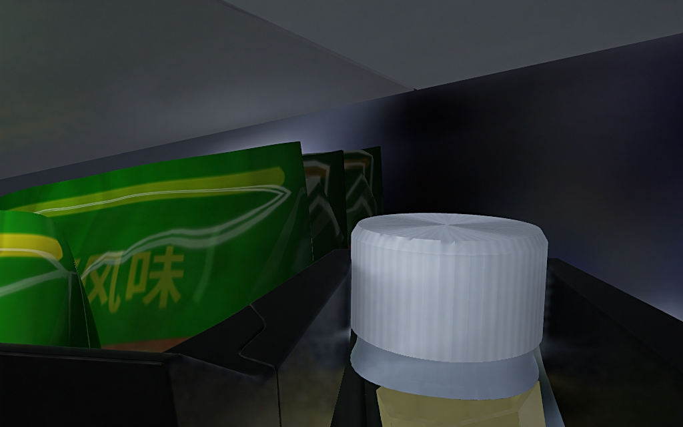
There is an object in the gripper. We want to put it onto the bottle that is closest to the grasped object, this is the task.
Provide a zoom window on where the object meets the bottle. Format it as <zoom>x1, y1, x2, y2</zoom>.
<zoom>270, 97, 600, 427</zoom>
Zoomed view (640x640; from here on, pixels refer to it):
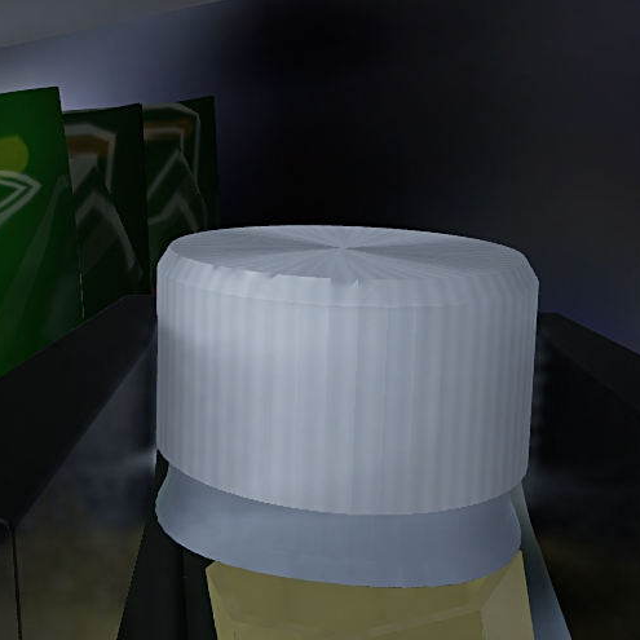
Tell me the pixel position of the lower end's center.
(333, 501)
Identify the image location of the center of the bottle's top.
(356, 560)
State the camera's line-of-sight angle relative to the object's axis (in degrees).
68
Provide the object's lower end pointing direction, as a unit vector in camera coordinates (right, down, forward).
[-0.01, 0.99, 0.13]
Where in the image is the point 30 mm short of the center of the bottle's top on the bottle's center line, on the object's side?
(309, 269)
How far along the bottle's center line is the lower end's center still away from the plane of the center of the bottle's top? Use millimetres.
5.4 mm
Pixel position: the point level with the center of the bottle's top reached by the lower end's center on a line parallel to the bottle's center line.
(341, 550)
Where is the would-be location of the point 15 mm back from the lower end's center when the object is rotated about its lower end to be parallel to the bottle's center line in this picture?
(310, 360)
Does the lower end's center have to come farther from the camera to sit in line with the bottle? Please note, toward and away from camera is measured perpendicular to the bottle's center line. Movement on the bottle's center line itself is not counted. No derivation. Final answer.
No
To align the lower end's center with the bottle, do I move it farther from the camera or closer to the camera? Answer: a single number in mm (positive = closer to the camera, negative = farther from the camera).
2.5
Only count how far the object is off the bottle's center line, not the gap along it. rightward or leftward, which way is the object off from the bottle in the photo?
leftward
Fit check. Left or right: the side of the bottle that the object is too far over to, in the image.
Left
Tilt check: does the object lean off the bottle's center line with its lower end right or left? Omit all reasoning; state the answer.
Left
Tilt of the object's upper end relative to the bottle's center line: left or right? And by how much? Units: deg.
11° right
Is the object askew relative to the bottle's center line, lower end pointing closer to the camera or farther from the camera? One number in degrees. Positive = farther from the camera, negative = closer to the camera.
1
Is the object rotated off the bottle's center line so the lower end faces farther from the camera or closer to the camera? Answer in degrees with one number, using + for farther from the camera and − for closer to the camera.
1
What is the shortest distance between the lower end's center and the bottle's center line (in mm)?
2.9
